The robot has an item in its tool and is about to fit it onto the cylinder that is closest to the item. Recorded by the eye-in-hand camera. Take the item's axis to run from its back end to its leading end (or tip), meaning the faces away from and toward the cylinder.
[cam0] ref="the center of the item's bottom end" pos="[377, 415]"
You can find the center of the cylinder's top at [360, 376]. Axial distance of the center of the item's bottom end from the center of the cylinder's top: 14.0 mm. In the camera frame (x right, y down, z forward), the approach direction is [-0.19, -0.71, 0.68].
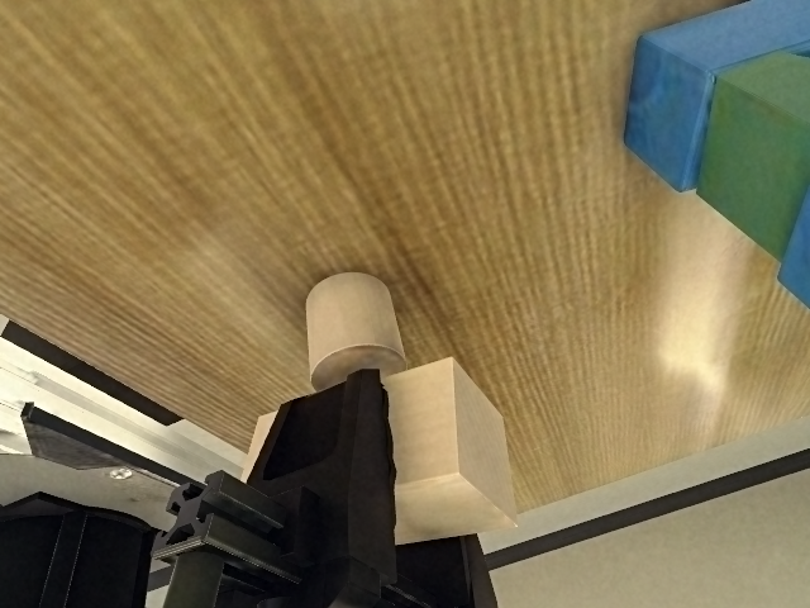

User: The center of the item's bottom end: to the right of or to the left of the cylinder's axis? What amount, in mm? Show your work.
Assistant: Leading end at [377, 415], cylinder at [360, 376]
Gap along the axis ≈ 14.0 mm
Pushed straight on, it lands at [370, 374]
Its miss has a component of 11.0 px right
Scale that way ≈ 3.38 px/mm
Offset = 11.0 / 3.38 = 3.3 mm
So: Right, 3.3 mm
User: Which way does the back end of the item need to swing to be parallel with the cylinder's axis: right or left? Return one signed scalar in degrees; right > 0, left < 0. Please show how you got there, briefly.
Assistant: Leading end at [377, 415]
10 mm back along its center line: [374, 449]
If it were straight, that would be at [383, 449]
The difference has a component of 9.1 px left
At about 3.83 px/mm, that's 9.1 / 3.83 = 2.4 mm
Its back end leans asin(2.4 / 10) = 14° that way, so its leading end points right
So: 14
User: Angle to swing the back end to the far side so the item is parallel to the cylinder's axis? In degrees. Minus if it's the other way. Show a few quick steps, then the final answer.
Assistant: Leading end at [377, 415]
10 mm back along its center line: [374, 449]
If it were straight, that would be at [383, 449]
The difference has a component of 0.6 px to the near side
At about 1.77 px/mm, that's 0.6 / 1.77 = 0.3 mm
Its back end leans asin(0.3 / 10) = 2° that way, so its leading end points to the far side
So: 2
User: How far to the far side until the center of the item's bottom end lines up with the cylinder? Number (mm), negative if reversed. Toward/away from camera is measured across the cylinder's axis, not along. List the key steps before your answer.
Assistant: Leading end at [377, 415], cylinder at [360, 376]
Gap along the axis ≈ 14.0 mm
Pushed straight on, it lands at [370, 374]
Its miss has a component of 0.3 px to the far side
Scale that way ≈ 1.96 px/mm
Offset = 0.3 / 1.96 = 0.2 mm
So: -0.2
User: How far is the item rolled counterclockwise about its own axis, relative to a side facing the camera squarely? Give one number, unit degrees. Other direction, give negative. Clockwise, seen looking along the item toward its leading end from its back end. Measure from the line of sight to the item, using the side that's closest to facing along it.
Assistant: 36
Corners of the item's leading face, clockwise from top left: [258, 415], [455, 354], [503, 416], [321, 460]
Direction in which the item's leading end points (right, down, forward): [0.05, -0.71, 0.71]
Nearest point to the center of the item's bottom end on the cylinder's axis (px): [366, 417]
